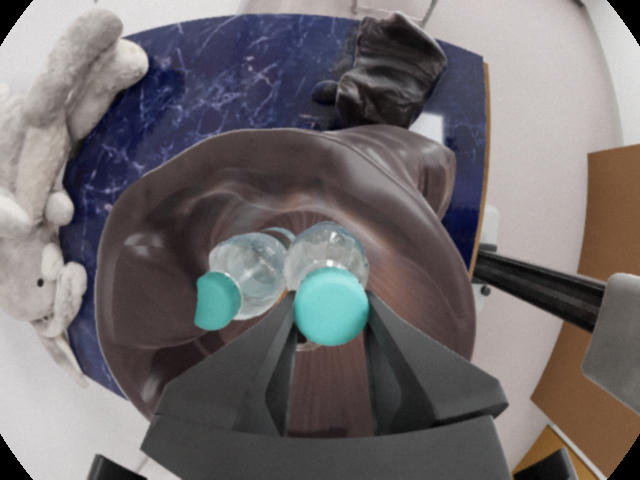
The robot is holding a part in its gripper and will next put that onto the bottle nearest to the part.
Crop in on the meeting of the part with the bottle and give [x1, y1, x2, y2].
[240, 230, 370, 360]
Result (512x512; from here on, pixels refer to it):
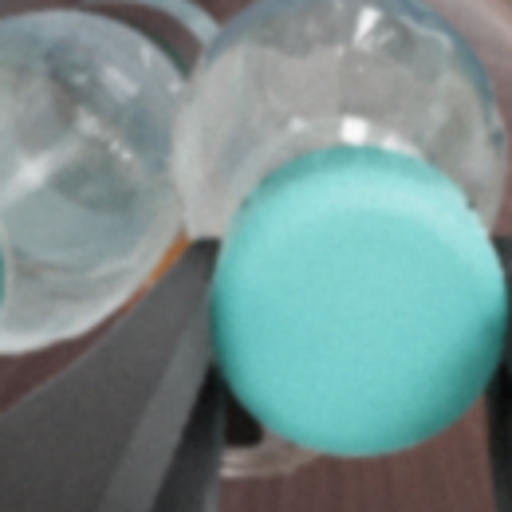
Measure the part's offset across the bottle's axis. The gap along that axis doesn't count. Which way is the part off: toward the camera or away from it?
Toward the camera, 1.9 mm.
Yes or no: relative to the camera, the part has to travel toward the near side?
No
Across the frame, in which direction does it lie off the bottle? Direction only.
right
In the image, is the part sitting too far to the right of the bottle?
Yes
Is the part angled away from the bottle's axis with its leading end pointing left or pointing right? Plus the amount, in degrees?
Left, 1°
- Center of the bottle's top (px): [336, 229]
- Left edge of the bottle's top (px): [221, 228]
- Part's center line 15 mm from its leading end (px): [359, 324]
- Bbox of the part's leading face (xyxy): [219, 144, 491, 401]
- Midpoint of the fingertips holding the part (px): [355, 278]
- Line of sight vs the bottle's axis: 16°
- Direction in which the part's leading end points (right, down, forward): [0.01, -0.08, 1.00]
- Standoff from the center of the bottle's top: 26.9 mm
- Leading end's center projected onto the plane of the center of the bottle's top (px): [353, 216]
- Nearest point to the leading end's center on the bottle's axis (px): [334, 293]
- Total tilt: 1°
